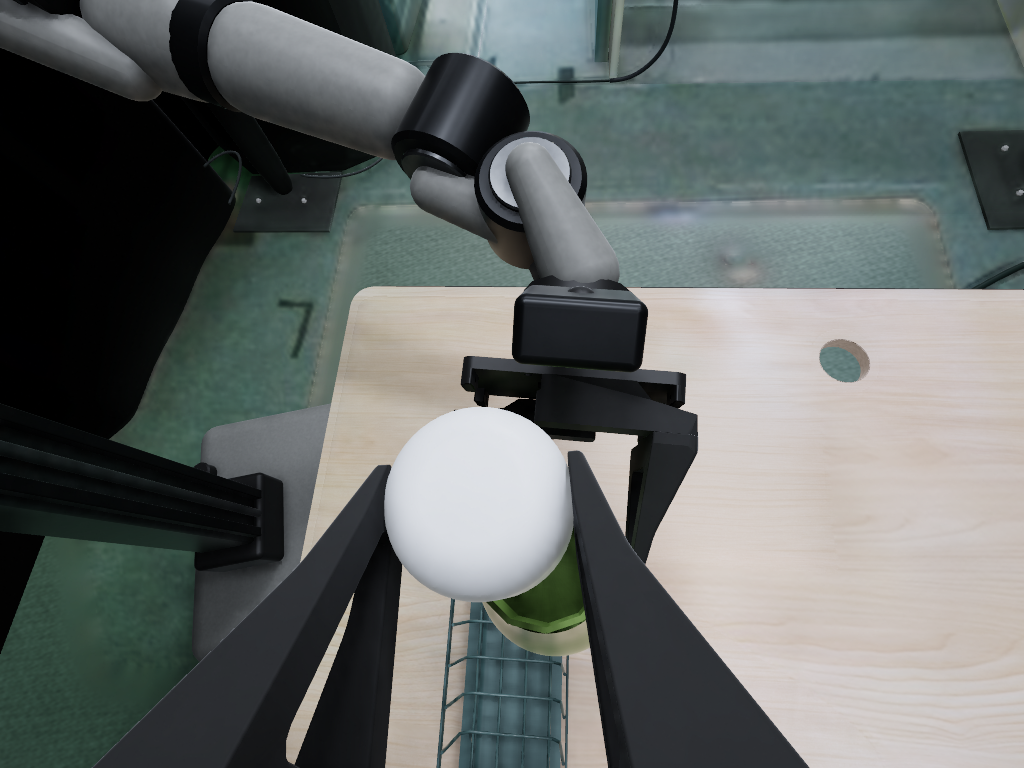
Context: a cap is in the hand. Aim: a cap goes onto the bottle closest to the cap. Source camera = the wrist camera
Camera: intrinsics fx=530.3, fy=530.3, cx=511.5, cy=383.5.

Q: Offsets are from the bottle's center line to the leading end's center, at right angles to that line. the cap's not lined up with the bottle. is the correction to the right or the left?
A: to the right
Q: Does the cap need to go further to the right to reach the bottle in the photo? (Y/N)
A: Y
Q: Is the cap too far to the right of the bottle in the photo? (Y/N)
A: N
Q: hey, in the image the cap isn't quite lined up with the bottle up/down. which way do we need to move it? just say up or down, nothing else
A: down
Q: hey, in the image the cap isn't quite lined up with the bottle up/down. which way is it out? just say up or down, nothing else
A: up
